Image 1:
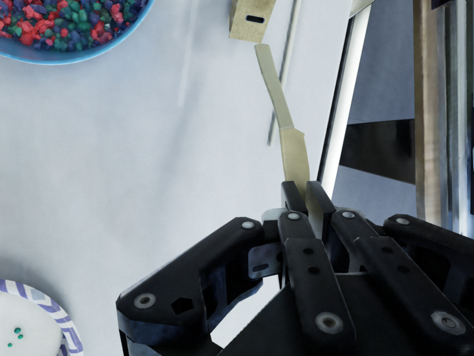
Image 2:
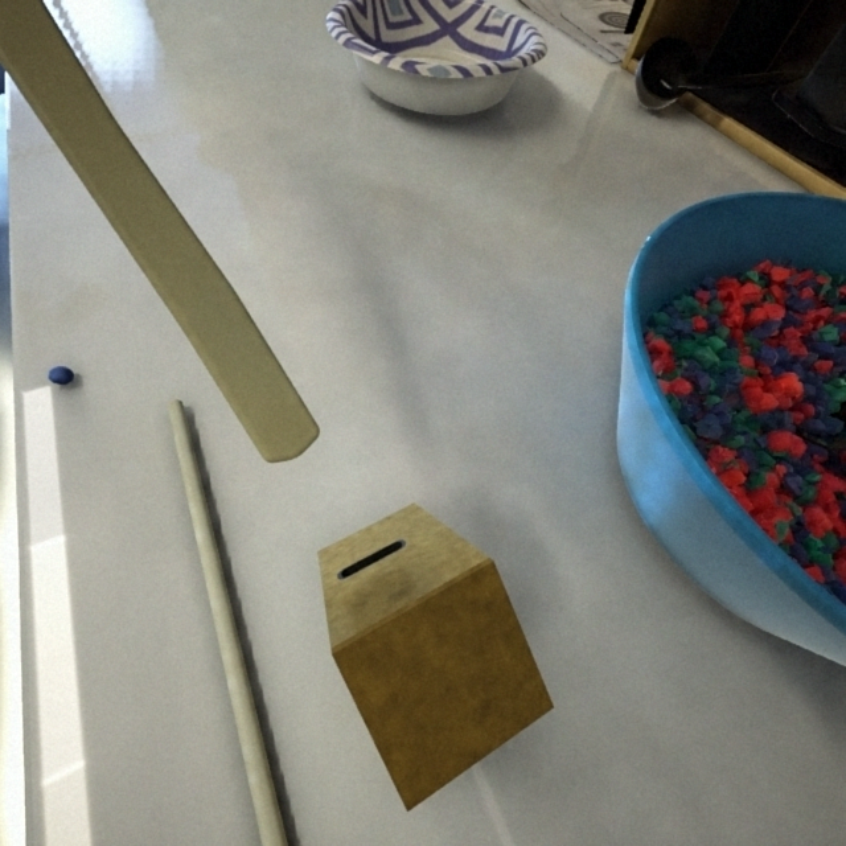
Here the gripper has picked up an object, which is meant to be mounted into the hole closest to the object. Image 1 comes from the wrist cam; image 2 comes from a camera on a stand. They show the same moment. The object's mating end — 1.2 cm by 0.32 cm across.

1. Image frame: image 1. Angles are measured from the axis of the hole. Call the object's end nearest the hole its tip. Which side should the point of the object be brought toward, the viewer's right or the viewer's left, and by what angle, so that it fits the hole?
The viewer's right, 7°
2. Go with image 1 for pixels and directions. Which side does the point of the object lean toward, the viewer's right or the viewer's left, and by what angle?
The viewer's left, 7°
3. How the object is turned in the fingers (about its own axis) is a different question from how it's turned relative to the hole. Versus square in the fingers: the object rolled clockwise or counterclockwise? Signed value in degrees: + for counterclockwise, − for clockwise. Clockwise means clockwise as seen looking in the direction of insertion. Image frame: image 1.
-4
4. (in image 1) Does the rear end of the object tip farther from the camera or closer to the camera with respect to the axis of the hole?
Closer
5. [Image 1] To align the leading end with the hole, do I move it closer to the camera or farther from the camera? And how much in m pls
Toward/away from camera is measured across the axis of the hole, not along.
0.0012 m closer
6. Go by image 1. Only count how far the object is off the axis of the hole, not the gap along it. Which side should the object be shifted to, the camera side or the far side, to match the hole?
The camera side, 1.2 mm.
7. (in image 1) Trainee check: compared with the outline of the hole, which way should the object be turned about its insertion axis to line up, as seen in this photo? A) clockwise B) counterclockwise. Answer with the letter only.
A
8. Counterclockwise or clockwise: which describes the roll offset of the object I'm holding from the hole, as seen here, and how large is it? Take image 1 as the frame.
Counterclockwise, 8°.
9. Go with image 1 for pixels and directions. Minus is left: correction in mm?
-4.3 mm
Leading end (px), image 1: [261, 44]
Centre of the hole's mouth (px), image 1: [255, 19]
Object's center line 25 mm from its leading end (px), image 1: [266, 66]
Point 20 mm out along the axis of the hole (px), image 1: [255, 38]
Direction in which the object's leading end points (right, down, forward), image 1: [-0.10, -0.84, 0.53]
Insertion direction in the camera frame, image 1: [0.01, -0.91, 0.41]
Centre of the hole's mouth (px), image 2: [372, 558]
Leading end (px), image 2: [299, 455]
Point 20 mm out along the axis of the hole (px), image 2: [332, 470]
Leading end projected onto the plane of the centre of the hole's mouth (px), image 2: [352, 569]
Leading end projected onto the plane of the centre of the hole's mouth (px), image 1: [260, 20]
